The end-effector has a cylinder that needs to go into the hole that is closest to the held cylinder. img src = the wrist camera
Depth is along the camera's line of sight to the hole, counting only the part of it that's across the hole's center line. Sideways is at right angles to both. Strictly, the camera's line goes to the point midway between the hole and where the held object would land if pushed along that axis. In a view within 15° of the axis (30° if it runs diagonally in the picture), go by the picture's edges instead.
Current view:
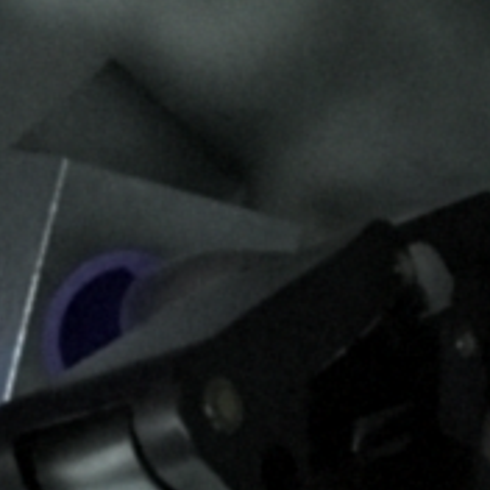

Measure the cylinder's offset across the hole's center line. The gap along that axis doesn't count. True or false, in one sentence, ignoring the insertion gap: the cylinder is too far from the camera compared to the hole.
True, it is too far from the camera.
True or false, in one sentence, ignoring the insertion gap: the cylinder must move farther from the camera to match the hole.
False, it must not move farther from the camera.
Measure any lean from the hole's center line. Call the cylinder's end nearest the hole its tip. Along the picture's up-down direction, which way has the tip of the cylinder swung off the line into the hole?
Downward
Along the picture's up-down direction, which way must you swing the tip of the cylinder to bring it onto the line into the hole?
Upward
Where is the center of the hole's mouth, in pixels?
(123, 335)
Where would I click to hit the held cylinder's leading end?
(159, 314)
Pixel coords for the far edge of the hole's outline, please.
(178, 358)
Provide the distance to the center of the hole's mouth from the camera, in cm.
29.6 cm
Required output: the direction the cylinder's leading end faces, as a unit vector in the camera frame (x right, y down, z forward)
[-0.55, -0.01, 0.84]
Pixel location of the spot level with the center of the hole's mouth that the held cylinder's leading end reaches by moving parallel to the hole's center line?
(155, 313)
